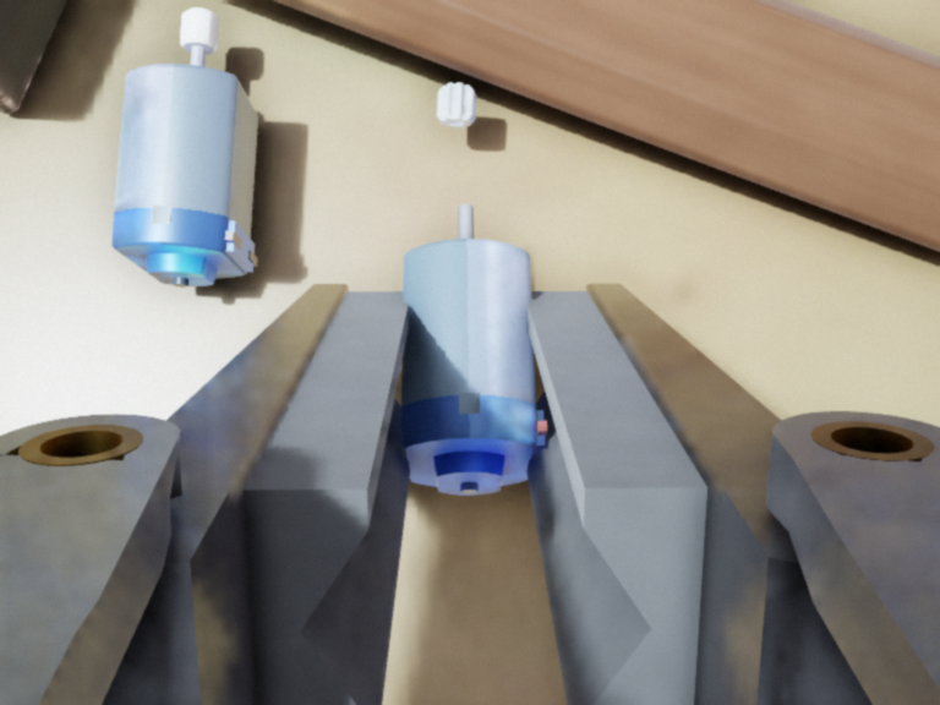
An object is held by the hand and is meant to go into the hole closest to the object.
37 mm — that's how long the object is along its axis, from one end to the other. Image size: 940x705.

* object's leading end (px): (465, 206)
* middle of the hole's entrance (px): (455, 123)
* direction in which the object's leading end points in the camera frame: [-0.01, -0.92, 0.40]
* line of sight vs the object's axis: 58.4°

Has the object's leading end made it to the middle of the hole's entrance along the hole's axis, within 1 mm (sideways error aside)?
no
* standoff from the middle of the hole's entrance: 14.2 mm
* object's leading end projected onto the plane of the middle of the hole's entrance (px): (471, 98)

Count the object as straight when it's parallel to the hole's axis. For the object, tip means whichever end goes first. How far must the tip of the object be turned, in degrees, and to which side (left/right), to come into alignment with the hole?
3.2 degrees, right

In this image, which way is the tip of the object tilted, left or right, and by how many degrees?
Left, 3.2 degrees

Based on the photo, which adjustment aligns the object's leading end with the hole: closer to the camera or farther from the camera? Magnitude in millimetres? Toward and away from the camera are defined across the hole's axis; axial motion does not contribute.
farther, 8.7 mm

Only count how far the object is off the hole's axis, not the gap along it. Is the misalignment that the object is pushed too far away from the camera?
No

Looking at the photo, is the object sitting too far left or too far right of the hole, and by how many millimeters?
Too far right, 1.9 mm

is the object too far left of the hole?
no

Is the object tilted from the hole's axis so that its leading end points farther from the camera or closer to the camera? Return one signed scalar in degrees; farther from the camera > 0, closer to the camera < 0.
15.0

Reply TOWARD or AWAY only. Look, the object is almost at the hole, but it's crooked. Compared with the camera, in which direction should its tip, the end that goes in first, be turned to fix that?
TOWARD
